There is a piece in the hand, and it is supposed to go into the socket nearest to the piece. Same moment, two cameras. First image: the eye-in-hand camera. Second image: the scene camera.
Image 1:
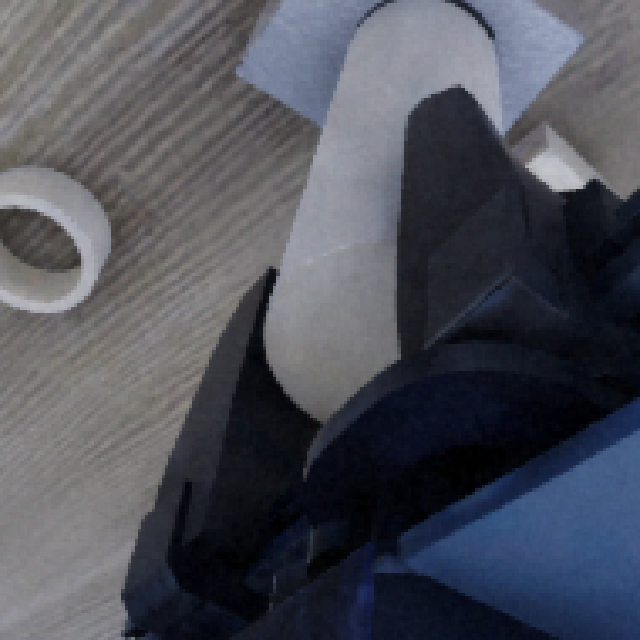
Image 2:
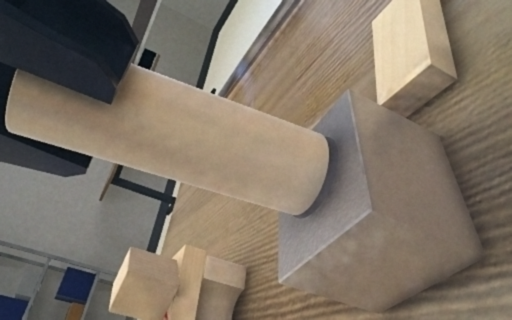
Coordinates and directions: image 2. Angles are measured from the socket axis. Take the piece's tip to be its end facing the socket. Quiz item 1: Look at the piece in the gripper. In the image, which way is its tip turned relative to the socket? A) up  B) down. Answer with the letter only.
A
